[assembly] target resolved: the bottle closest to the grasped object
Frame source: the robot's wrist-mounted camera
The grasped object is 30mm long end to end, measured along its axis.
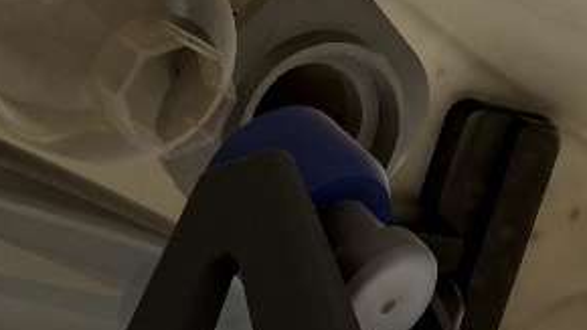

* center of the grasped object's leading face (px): (271, 179)
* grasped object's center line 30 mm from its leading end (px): (387, 306)
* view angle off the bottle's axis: 26°
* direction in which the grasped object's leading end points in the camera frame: [-0.54, -0.44, 0.72]
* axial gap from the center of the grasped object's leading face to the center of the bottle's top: 17 mm
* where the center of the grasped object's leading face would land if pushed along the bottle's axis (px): (229, 142)

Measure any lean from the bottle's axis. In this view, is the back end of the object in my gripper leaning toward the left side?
No

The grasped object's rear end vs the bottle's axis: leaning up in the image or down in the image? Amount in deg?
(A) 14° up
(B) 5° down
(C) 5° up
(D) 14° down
D

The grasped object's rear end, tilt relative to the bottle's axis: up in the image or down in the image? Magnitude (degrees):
down, 14°

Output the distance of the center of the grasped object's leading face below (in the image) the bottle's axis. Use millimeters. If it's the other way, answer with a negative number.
9

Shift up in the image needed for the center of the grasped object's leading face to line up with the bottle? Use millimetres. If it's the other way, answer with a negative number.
9
